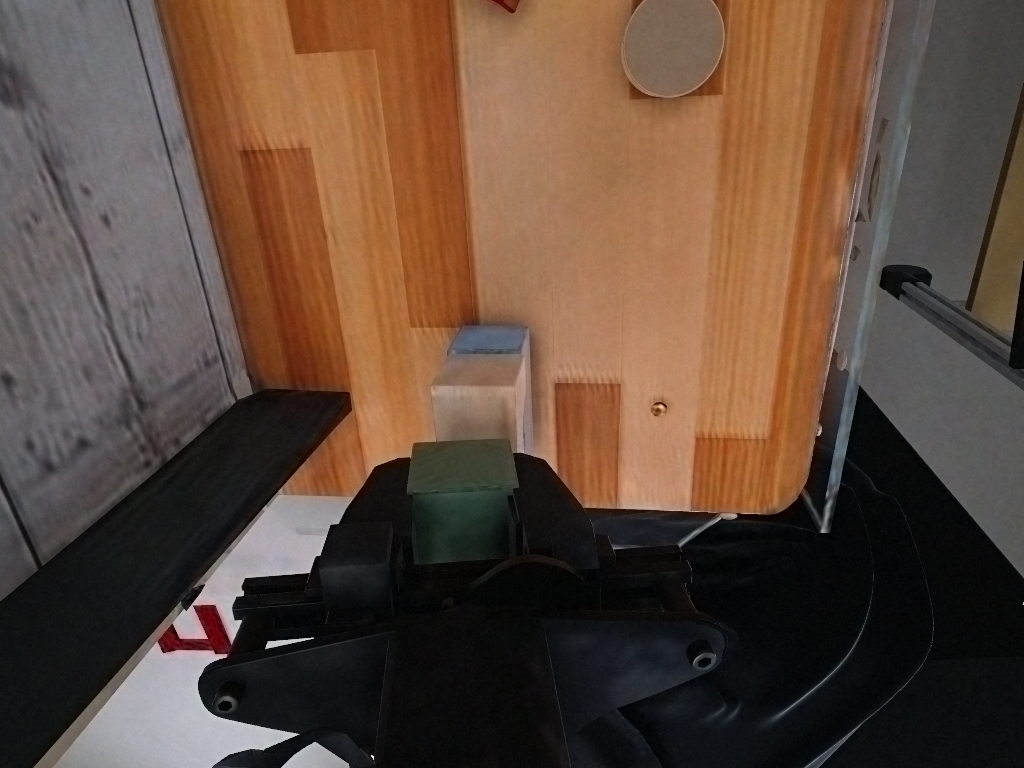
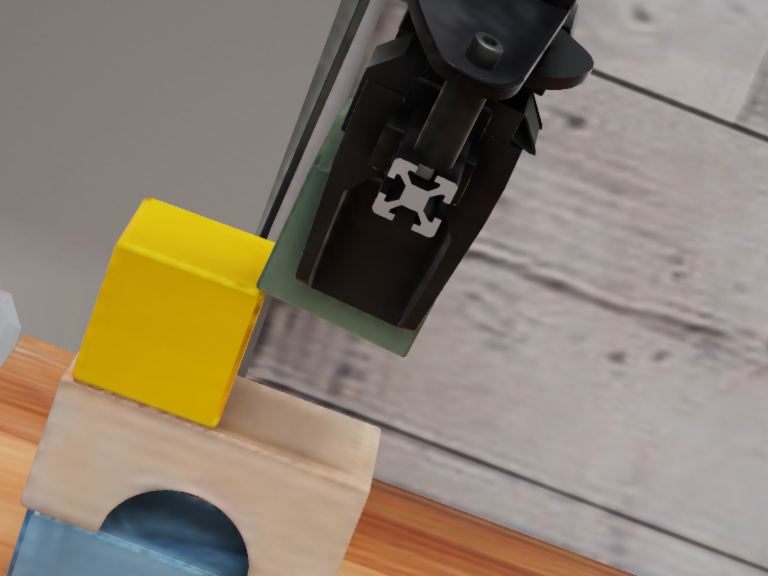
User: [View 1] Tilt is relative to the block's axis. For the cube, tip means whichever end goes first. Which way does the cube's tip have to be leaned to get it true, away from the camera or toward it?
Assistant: Toward

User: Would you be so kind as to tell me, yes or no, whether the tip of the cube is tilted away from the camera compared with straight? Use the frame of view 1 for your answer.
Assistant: Yes

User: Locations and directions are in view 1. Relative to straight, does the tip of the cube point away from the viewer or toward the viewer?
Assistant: away

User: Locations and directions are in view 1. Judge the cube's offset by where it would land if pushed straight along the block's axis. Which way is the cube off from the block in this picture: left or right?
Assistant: right

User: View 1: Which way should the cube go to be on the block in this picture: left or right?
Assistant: left

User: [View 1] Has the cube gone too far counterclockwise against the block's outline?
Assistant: No

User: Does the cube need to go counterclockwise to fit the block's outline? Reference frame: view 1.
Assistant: Yes

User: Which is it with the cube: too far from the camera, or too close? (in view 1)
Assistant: Too far from the camera, 1 mm.

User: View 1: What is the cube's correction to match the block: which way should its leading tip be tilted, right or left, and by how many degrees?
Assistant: Right, 10.6 degrees
